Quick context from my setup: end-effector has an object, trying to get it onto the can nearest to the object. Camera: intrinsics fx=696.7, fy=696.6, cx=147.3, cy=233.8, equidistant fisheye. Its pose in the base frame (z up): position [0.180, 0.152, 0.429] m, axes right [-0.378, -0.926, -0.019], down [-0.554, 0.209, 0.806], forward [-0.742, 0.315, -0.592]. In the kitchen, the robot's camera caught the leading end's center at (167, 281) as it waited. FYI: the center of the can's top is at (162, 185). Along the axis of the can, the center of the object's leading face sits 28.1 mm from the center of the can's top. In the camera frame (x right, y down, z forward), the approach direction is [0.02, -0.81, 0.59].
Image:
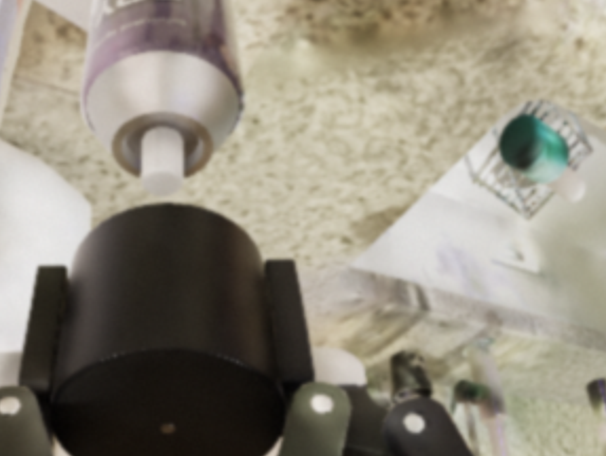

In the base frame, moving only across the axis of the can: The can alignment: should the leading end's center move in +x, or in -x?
+x

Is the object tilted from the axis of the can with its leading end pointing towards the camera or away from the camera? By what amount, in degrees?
Away, 15°

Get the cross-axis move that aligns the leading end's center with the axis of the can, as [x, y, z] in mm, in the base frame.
[6.3, -0.6, 0.0]

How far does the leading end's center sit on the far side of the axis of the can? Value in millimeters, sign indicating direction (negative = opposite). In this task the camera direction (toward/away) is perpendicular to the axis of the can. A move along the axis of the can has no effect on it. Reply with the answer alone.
6

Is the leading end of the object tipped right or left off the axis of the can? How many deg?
0°
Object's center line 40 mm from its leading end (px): (167, 402)
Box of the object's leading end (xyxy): [70, 202, 265, 347]
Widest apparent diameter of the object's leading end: 195 px
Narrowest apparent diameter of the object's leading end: 144 px
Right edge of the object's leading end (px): (264, 282)
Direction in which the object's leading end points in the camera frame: [0.02, -0.62, 0.79]
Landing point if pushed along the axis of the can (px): (168, 198)
